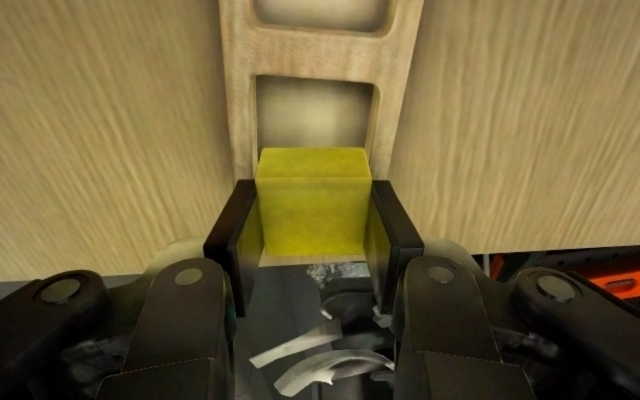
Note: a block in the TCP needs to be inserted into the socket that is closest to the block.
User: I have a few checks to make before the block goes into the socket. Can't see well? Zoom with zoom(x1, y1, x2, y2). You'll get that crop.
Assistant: zoom(180, 0, 480, 300)
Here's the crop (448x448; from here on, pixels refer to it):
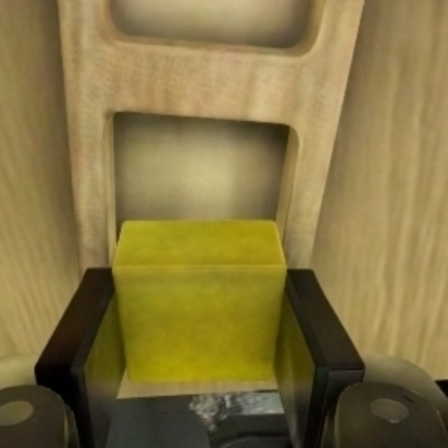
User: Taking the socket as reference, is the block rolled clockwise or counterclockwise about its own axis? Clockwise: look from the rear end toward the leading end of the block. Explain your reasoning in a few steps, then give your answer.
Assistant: Across its leading end, its midline runs from [129, 279] to [269, 278]
Matched to the socket, that would run from [129, 274] to [268, 282]
So it's rolled about 4° counterclockwise
Final answer: Counterclockwise
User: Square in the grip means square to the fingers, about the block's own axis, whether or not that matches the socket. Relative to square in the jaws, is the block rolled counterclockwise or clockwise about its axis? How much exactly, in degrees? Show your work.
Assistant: Across its leading end, its midline runs from [129, 279] to [269, 278]
Square in the fingers, that would run from [129, 278] to [269, 278]
So it's rolled about 1° counterclockwise
Final answer: 1° counterclockwise
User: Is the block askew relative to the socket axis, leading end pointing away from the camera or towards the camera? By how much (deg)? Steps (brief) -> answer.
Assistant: If it were straight, the block would be seen about 31° from end-on
It's seen about 37° from end-on
Its rear end leans 37 - 31 = 6° away from the camera, so its leading end points towards the camera
Final answer: 6° towards
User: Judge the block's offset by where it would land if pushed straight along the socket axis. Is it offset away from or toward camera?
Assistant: Away
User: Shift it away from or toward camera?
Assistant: Toward
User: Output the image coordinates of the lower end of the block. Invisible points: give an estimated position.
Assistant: [199, 278]
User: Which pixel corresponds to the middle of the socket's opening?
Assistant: [198, 209]
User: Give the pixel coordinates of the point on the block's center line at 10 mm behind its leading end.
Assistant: [199, 307]
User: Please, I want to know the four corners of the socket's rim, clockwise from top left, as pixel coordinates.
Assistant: [103, 108], [305, 125], [274, 289], [108, 279]
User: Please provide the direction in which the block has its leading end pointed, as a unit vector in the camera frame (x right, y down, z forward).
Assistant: [-0.02, -0.63, 0.78]
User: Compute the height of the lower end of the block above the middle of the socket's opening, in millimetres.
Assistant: 6.2
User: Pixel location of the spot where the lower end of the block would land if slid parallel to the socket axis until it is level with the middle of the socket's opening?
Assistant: [199, 265]
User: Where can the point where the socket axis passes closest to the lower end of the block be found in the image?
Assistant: [198, 220]
